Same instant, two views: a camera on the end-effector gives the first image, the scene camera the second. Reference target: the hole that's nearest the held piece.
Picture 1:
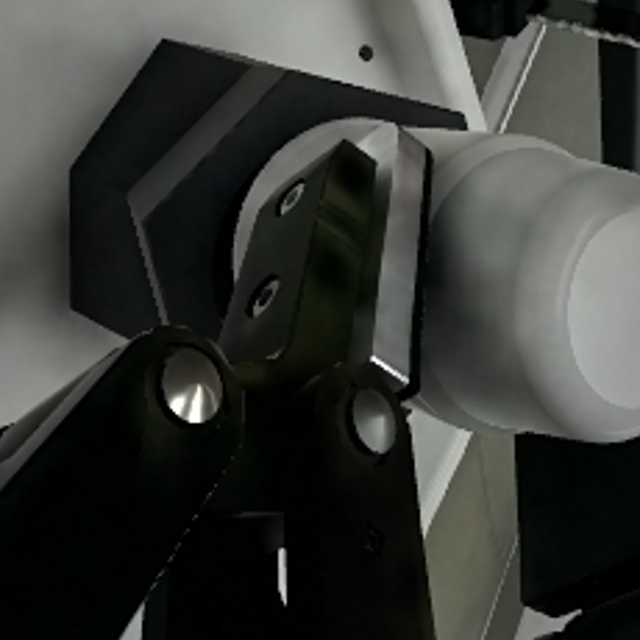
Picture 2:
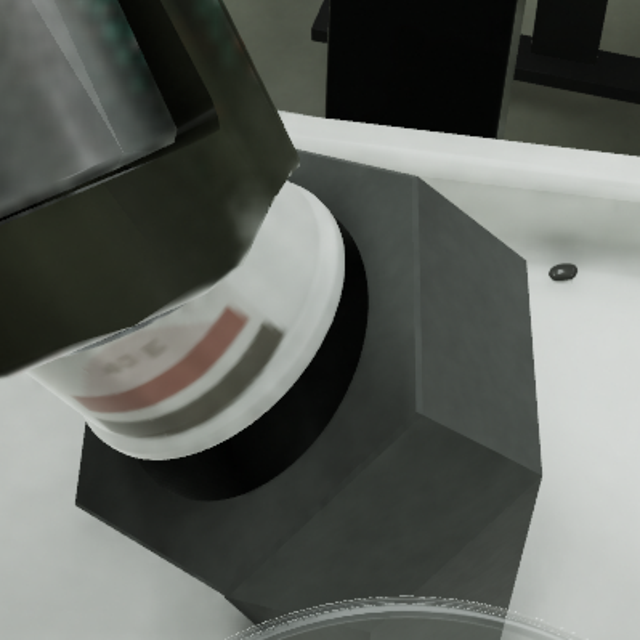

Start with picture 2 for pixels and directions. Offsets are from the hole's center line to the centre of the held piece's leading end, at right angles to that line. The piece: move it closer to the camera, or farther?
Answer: Closer
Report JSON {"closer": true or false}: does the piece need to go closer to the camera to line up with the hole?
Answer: {"closer": true}
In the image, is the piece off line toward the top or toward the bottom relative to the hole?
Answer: Toward the top
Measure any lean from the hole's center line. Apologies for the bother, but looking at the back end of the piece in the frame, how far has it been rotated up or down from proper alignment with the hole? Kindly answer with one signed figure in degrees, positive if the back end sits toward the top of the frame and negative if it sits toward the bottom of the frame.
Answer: +10°
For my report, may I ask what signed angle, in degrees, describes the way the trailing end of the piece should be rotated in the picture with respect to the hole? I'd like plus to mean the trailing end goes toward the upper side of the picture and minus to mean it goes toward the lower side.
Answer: -10°
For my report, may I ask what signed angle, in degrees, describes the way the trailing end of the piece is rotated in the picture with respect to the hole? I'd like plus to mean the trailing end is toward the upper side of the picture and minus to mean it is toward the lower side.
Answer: +10°
